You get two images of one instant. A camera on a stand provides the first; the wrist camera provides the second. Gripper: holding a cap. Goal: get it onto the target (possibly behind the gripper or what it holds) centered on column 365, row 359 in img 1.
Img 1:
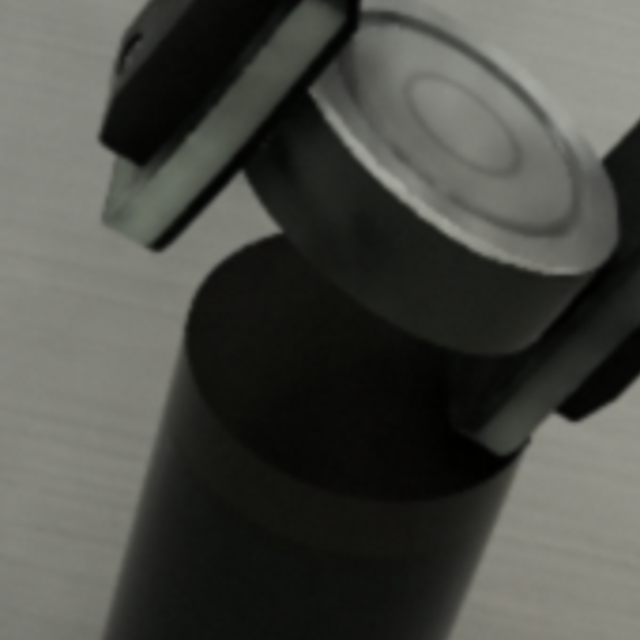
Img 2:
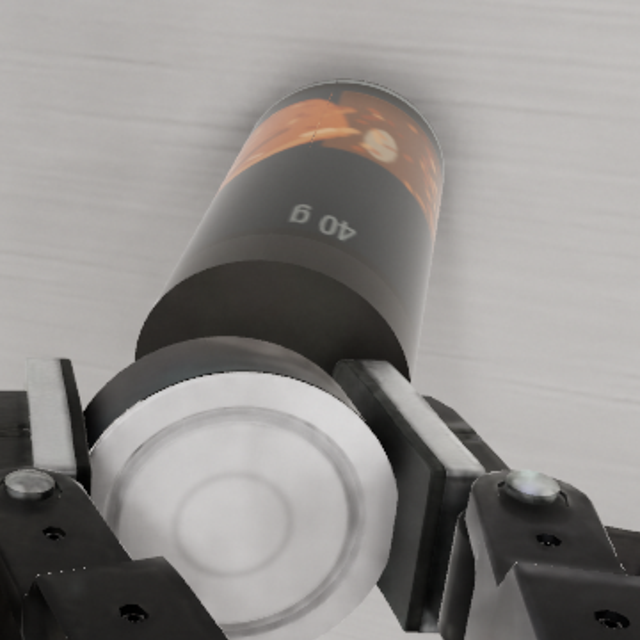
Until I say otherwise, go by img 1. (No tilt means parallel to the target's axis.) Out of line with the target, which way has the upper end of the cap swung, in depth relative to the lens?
Away from the lens

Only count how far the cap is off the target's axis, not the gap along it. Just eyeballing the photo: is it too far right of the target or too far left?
It's too far left.

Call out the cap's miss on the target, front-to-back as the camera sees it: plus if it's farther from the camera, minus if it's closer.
-1.4 mm

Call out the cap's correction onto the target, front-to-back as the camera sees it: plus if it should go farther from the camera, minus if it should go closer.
+1.4 mm

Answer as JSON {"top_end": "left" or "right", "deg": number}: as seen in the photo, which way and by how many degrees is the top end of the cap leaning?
{"top_end": "right", "deg": 19}

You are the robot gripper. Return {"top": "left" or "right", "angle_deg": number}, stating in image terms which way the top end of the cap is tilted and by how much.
{"top": "right", "angle_deg": 19}
